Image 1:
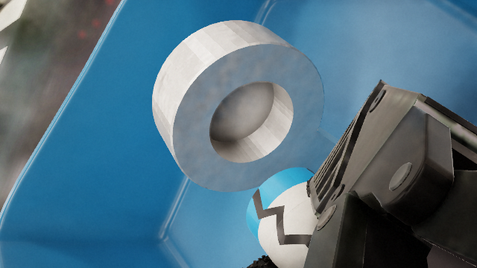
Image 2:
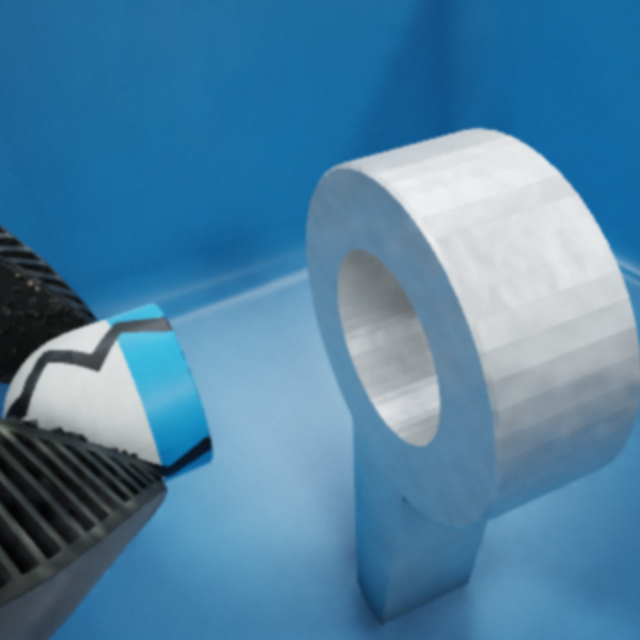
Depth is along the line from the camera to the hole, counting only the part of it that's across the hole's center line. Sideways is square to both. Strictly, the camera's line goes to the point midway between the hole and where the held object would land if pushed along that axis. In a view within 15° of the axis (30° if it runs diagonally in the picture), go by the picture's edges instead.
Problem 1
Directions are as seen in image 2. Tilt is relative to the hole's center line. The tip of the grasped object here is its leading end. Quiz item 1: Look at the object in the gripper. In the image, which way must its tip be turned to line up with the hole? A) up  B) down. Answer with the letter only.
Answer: B
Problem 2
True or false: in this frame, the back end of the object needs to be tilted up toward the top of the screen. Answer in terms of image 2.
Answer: True
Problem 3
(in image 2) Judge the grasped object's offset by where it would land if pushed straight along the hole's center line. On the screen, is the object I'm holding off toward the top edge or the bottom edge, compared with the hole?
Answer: top
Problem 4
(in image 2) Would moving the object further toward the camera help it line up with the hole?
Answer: Yes
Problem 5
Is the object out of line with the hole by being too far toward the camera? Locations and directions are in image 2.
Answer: No
